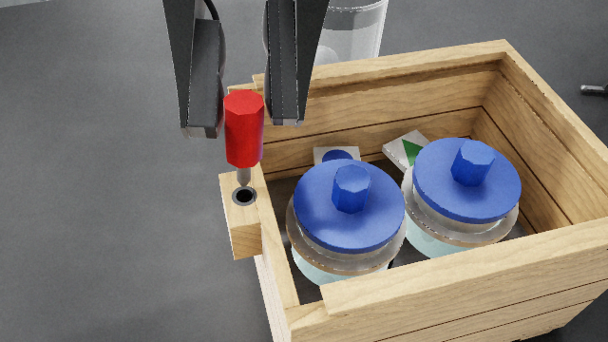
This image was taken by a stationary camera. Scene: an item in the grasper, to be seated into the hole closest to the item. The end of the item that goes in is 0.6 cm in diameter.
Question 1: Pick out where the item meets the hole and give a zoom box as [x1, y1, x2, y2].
[190, 110, 290, 210]
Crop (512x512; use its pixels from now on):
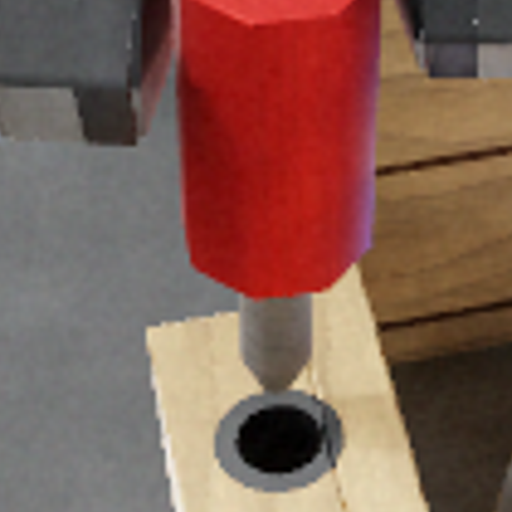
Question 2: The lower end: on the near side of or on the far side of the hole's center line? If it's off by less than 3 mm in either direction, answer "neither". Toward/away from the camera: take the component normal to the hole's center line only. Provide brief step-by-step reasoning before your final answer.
Lower end at (276, 381), hole at (279, 439)
Gap along the axis ≈ 3.1 mm
Pushed straight in, it lands at (278, 404)
Its miss has a component of 34.9 px to the far side
Scale that way ≈ 9.34 px/mm
Offset = 34.9 / 9.34 = 3.7 mm
Final answer: Far side
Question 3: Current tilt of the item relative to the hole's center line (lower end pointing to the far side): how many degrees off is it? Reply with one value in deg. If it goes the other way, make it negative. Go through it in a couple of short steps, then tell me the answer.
Lower end at (276, 381)
30 mm back along its center line: (276, 121)
If it were straight, that would be at (250, 129)
The difference has a component of 6.2 px to the far side
At about 9.53 px/mm, that's 6.2 / 9.53 = 0.7 mm
Its back end leans asin(0.7 / 30) = 1° that way, so its lower end points to the near side
Final answer: -1
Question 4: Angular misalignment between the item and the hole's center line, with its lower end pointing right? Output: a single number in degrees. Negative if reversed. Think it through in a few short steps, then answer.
Lower end at (276, 381)
30 mm back along its center line: (276, 121)
If it were straight, that would be at (250, 129)
The difference has a component of 27.0 px right
At about 13.53 px/mm, that's 27.0 / 13.53 = 2.0 mm
Its back end leans asin(2.0 / 30) = 4° that way, so its lower end points left
Final answer: -4
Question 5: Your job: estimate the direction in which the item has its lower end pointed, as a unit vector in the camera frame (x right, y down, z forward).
[-0.10, 0.67, 0.74]
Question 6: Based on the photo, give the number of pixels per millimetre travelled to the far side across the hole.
9.5
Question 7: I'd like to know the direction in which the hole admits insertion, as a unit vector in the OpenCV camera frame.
[-0.03, 0.65, 0.76]
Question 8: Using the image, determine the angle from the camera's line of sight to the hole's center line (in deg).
38 deg
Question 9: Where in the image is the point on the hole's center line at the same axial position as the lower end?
(276, 416)
